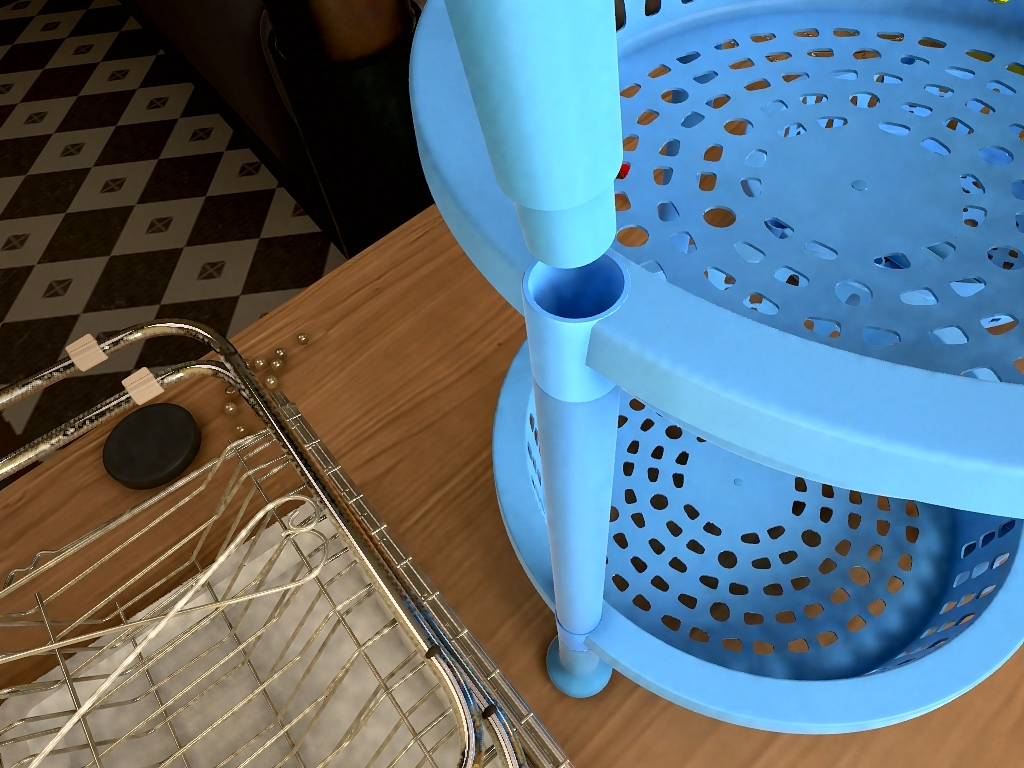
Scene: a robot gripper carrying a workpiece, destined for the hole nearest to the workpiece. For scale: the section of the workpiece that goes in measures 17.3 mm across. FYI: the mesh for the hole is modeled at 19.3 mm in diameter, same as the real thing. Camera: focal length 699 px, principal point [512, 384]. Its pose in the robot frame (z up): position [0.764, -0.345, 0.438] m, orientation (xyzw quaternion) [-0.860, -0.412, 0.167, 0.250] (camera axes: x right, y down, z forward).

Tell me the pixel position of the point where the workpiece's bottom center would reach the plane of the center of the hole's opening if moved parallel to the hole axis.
[571, 291]

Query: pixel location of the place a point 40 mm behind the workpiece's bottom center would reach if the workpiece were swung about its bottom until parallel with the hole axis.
[566, 20]

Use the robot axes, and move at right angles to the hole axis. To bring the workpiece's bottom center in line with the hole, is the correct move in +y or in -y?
+y

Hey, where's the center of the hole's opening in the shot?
[576, 281]

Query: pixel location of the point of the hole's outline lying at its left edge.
[529, 283]

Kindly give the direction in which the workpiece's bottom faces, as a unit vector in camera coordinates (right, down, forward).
[0.18, 0.45, 0.87]

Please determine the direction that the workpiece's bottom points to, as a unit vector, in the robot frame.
[-0.04, 0.16, -0.99]

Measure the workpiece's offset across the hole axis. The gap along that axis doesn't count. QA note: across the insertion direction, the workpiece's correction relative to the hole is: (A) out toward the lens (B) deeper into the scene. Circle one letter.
B

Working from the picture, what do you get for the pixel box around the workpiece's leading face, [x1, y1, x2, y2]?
[525, 196, 616, 270]

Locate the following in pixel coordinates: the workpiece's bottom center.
[570, 232]

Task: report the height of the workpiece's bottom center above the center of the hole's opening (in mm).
16.2 mm

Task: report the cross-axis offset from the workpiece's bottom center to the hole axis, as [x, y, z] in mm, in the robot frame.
[-1.3, 2.4, 0.0]

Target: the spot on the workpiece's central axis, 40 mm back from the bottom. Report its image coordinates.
[537, 45]

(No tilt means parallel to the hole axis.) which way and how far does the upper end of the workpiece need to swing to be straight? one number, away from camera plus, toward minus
+7.5°

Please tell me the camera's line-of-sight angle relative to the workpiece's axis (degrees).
39.6 degrees

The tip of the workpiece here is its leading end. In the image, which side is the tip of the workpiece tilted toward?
Right

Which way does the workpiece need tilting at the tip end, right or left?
Left

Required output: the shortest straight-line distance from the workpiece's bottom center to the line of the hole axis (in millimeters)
2.8 mm
